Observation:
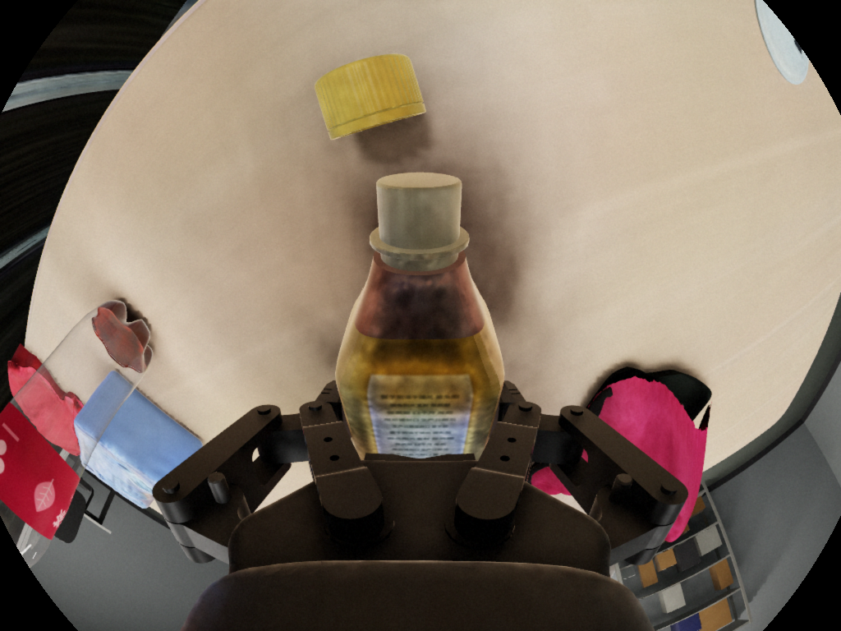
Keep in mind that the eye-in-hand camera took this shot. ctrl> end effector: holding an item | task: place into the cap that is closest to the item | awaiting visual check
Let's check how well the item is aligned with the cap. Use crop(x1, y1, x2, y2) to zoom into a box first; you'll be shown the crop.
crop(230, 60, 630, 460)
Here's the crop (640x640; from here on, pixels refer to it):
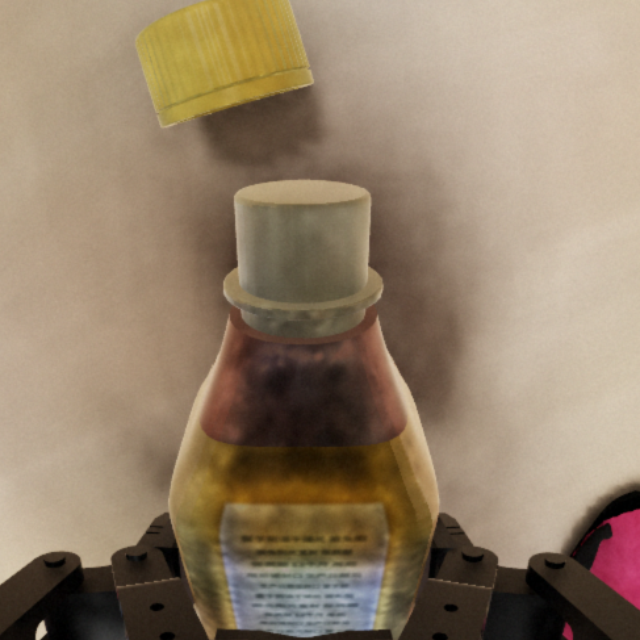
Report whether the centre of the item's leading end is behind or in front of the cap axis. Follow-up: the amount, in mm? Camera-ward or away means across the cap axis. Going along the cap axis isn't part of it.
Hard to tell from this view: somewhere between 18 mm in front and 8 mm behind. I'd look again from closer, or from another side.
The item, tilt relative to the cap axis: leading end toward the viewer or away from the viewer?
Toward
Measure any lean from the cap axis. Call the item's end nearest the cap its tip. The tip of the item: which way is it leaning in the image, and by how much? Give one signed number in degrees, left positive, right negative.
-14°
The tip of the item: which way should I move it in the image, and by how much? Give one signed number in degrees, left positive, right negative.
14°
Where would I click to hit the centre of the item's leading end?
[302, 190]
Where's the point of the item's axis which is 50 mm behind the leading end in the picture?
[303, 408]
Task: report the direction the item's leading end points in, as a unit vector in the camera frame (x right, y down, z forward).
[0.00, -0.81, -0.58]
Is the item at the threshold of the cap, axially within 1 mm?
No
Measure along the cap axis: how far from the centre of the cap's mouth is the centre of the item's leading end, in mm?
19 mm
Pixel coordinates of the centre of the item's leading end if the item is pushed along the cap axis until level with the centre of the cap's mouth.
[274, 92]
